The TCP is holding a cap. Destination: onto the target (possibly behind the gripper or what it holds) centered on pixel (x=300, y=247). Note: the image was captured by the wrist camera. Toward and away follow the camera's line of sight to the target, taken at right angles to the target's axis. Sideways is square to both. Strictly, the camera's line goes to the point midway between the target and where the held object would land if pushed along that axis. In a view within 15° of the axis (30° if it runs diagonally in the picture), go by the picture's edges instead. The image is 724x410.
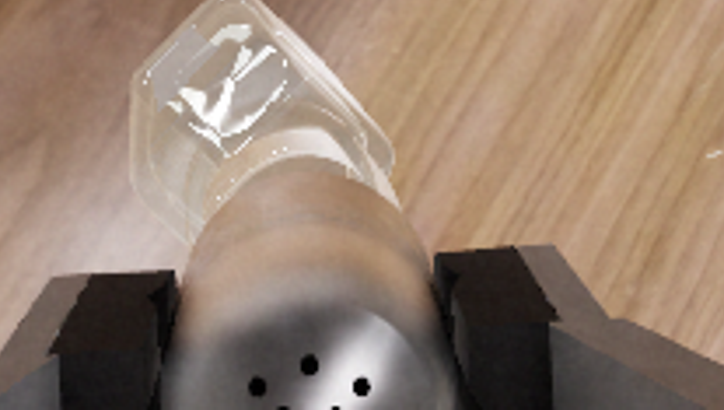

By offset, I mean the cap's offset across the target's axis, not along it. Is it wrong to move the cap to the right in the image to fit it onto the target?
No

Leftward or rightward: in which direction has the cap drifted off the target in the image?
Leftward

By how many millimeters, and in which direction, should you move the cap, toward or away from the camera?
3.3 mm toward the camera

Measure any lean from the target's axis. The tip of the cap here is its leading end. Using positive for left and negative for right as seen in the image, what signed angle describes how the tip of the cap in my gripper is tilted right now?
-12°

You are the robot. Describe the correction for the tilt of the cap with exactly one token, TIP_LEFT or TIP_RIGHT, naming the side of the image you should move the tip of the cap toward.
TIP_LEFT

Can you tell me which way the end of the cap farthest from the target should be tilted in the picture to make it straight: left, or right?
Right
